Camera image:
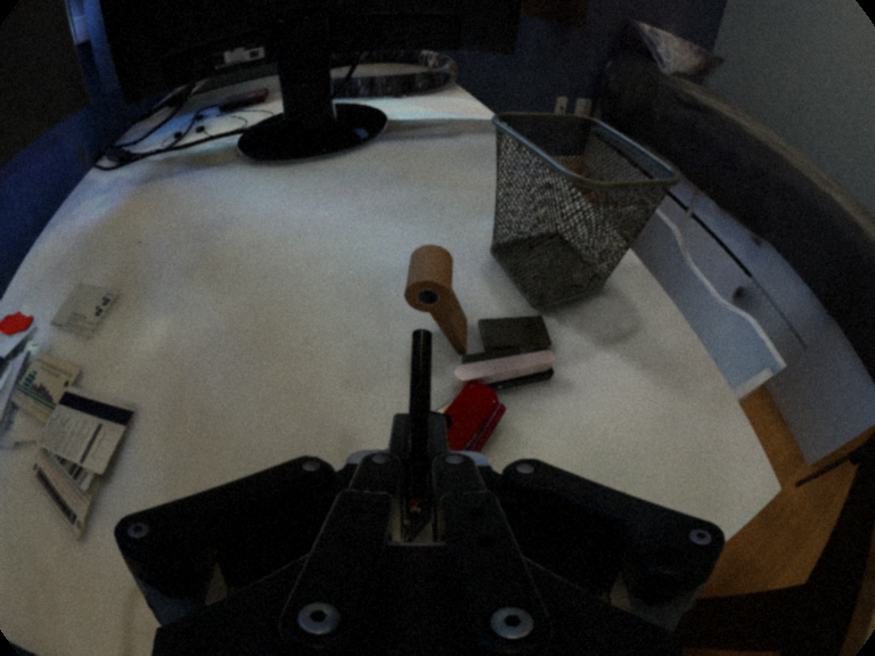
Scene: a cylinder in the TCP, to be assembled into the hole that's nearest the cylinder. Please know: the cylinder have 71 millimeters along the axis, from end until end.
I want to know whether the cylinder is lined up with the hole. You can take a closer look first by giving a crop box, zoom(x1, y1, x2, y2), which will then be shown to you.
zoom(350, 240, 520, 410)
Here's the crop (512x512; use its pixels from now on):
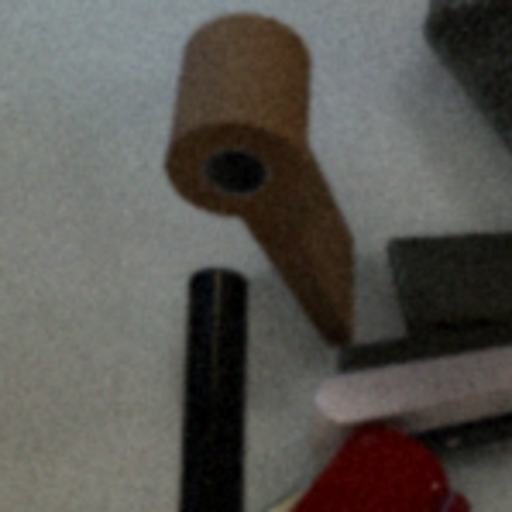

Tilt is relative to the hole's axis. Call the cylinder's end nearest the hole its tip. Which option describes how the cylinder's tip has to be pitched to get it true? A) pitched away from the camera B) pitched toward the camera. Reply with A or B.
A

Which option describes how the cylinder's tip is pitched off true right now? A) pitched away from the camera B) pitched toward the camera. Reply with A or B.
B

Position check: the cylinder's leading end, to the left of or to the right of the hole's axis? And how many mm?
1.0 mm left

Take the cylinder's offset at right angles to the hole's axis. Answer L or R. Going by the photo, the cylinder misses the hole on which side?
L

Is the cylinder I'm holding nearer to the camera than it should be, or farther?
It's nearer than it should be.

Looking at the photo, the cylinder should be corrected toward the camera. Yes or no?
No
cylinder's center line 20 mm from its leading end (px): (214, 409)
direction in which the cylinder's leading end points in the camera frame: [0.01, -0.90, 0.44]
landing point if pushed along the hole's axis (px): (232, 145)
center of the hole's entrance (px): (235, 172)

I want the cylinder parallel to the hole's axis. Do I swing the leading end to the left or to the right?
right

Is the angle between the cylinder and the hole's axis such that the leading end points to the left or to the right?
left
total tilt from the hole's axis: 12 deg
